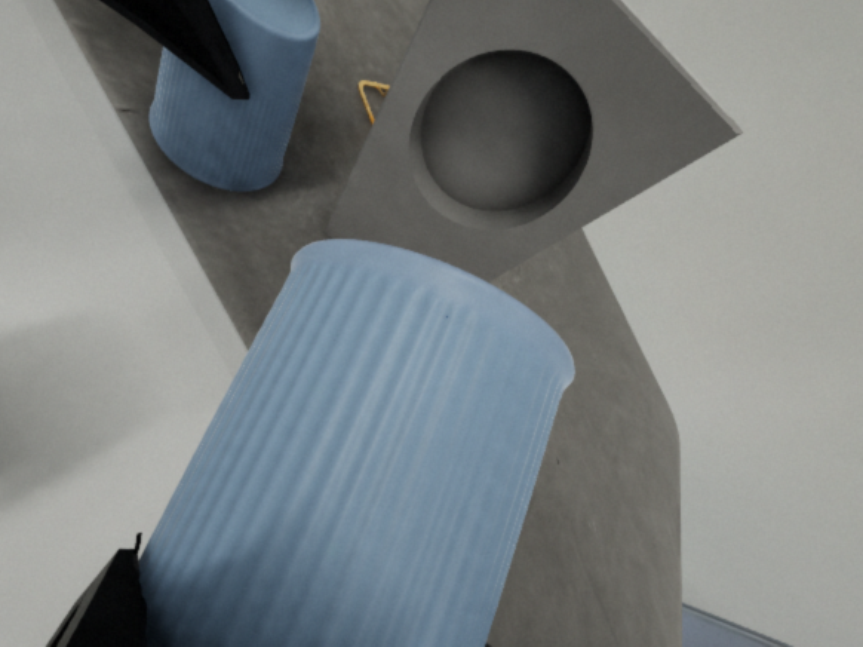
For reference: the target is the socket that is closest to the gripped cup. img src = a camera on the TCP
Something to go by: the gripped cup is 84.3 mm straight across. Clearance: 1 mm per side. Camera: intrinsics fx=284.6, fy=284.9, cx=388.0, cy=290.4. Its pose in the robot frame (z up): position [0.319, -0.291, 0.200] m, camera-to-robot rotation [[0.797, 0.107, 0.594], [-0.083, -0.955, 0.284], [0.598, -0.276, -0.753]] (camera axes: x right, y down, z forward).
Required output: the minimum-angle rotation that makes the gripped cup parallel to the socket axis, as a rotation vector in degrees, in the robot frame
[-7, 5, -6]

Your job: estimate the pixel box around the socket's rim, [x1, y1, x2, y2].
[408, 49, 592, 230]

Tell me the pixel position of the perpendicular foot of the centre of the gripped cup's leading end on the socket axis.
(419, 321)

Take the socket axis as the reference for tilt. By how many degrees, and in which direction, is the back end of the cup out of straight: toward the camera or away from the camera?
11°, away from the camera

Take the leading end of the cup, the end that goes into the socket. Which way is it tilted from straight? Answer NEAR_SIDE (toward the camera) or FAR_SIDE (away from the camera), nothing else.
NEAR_SIDE

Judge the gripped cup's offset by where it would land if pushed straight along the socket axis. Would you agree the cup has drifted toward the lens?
No

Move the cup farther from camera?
No

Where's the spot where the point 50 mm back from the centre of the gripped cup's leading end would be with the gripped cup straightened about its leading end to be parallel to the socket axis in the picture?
(335, 520)

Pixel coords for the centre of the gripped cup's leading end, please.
(415, 331)

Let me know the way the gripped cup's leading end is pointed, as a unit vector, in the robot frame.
[0.48, 0.86, 0.16]

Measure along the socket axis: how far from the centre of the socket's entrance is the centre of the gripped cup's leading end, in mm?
105.6 mm

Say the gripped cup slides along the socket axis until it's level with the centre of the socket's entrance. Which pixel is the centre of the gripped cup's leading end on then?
(483, 170)

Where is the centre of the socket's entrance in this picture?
(488, 159)

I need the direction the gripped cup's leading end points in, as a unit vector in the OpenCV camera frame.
[0.41, -0.81, 0.41]
